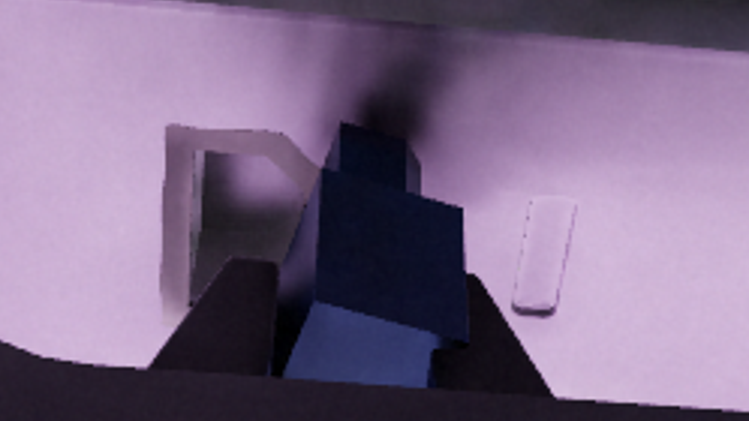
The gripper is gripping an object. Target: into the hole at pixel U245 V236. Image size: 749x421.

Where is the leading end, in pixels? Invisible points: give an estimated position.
(354, 206)

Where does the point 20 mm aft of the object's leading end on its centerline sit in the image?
(348, 360)

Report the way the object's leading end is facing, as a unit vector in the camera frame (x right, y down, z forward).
[0.02, -0.59, 0.81]

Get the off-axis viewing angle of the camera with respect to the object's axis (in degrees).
38°

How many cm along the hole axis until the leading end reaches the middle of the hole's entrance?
0.20 cm

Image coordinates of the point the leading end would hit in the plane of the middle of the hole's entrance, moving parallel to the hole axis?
(355, 192)

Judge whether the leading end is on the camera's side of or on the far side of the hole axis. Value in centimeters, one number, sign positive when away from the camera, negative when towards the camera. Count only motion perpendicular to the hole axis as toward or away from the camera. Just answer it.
-0.62

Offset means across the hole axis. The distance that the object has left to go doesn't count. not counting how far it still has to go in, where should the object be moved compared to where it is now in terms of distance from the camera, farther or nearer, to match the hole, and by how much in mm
farther, 6.2 mm

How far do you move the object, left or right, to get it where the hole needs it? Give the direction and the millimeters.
9.4 mm left

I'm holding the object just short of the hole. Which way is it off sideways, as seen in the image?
Right.

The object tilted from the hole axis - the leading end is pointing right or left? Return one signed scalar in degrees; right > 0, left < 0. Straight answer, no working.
-1

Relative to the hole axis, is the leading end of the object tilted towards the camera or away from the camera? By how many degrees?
away, 1°
